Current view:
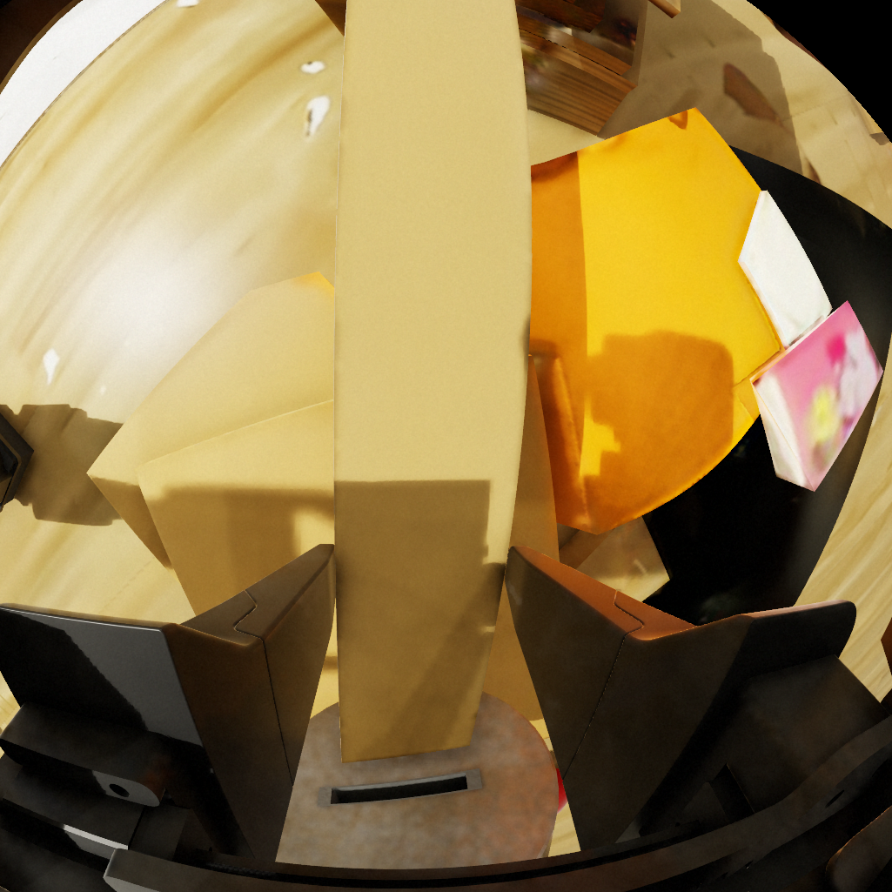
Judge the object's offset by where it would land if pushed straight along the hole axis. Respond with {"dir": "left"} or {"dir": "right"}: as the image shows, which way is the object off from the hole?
{"dir": "right"}
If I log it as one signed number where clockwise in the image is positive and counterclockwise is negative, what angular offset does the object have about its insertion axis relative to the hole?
-9.7°
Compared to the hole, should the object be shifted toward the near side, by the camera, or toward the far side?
Toward the near side, 4.2 mm.
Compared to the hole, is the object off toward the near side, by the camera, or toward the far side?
Toward the far side, 4.2 mm.
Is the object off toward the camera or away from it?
away
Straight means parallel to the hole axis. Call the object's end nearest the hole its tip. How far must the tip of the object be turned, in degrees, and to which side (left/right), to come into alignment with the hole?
14.7 degrees, right
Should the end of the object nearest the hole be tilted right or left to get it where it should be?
right
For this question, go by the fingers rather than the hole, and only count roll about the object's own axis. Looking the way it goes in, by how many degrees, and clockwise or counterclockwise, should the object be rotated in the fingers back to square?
It should be rotated 9.6° clockwise back to square.
